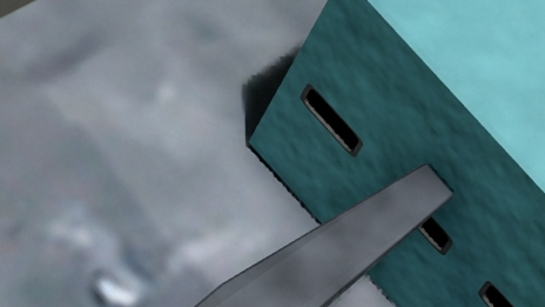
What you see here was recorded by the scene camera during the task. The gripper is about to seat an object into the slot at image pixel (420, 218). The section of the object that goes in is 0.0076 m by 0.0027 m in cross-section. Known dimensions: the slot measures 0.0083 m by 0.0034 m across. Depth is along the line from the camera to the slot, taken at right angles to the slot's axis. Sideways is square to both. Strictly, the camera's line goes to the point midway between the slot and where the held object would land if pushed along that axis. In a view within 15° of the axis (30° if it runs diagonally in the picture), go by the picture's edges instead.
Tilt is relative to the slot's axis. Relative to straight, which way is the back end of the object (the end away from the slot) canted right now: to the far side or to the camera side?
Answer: Far side

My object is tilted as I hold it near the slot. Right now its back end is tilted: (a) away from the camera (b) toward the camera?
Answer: a

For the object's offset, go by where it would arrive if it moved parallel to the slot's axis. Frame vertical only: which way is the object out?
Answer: Toward the top

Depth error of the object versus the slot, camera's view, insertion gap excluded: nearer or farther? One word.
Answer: nearer

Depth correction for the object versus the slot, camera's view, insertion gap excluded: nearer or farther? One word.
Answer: farther
